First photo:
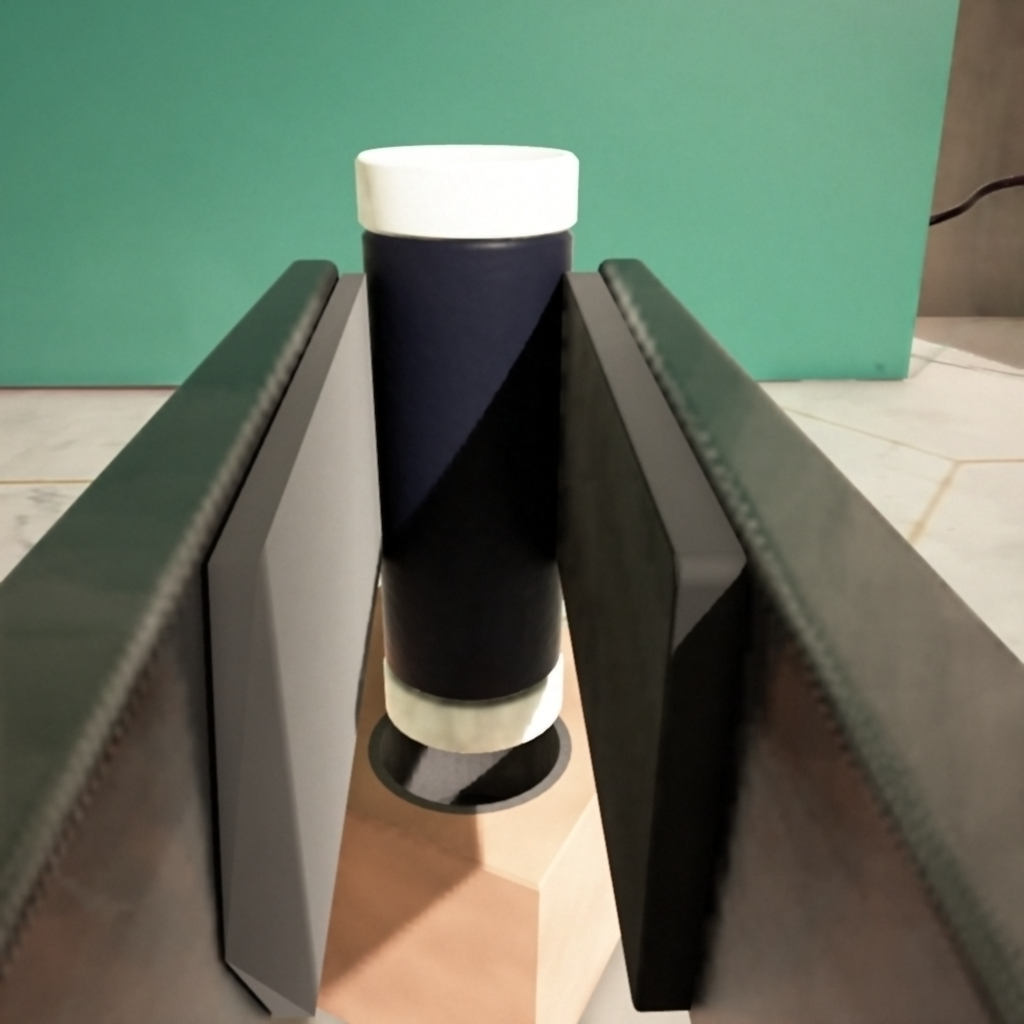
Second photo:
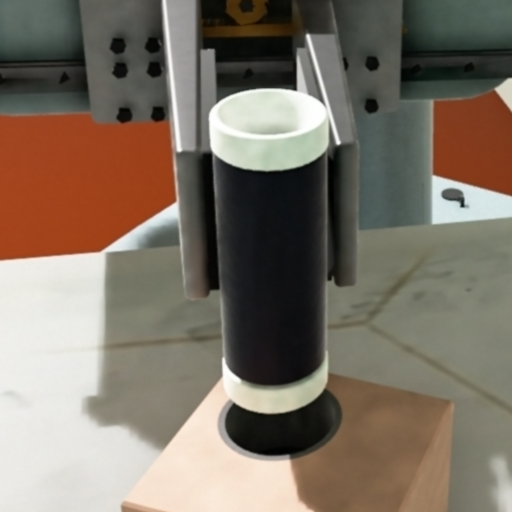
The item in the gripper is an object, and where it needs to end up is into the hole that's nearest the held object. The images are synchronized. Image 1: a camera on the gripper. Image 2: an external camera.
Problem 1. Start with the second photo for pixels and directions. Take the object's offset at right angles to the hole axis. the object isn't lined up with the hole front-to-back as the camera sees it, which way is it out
back, away from the camera

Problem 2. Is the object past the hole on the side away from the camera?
Yes

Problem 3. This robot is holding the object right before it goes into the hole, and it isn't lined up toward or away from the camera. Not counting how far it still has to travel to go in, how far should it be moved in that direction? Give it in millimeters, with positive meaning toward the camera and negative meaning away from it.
+2.0 mm
